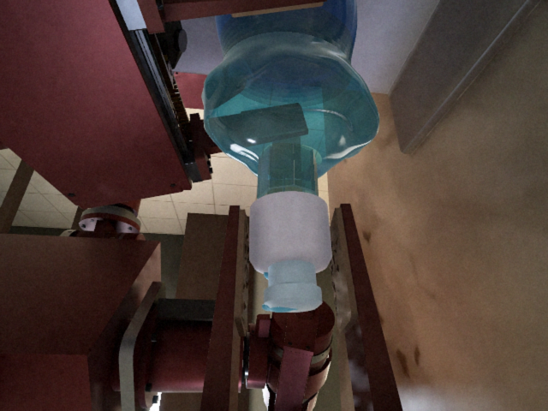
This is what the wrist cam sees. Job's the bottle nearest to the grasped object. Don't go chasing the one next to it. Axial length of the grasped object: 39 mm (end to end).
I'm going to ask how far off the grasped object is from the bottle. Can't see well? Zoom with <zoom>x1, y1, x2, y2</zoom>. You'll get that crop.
<zoom>230, 170, 420, 360</zoom>
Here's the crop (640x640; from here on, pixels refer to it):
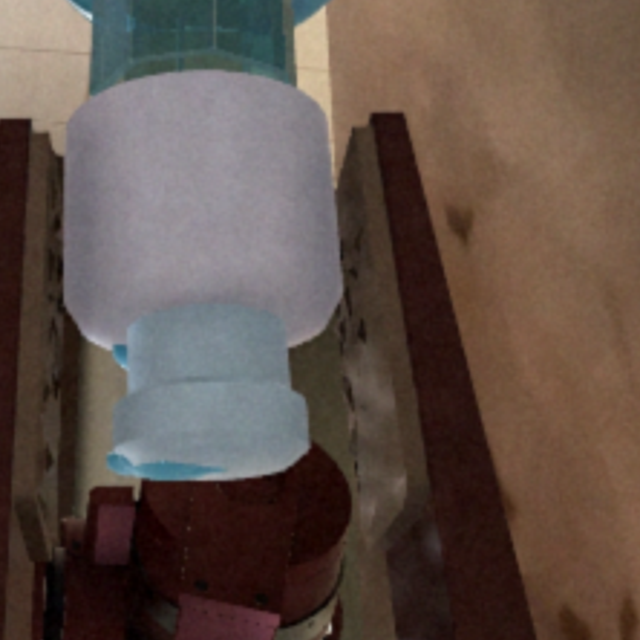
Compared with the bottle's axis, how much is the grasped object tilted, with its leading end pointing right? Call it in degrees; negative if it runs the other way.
-1
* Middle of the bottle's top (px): [195, 102]
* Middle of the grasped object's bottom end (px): [196, 136]
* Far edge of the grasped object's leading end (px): [196, 189]
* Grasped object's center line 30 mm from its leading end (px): [206, 390]
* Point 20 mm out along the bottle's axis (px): [197, 257]
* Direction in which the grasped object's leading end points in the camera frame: [-0.02, -0.89, 0.46]
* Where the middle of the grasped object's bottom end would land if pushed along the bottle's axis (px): [195, 95]
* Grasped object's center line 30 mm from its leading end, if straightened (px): [199, 390]
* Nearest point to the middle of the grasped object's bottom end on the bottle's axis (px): [195, 142]
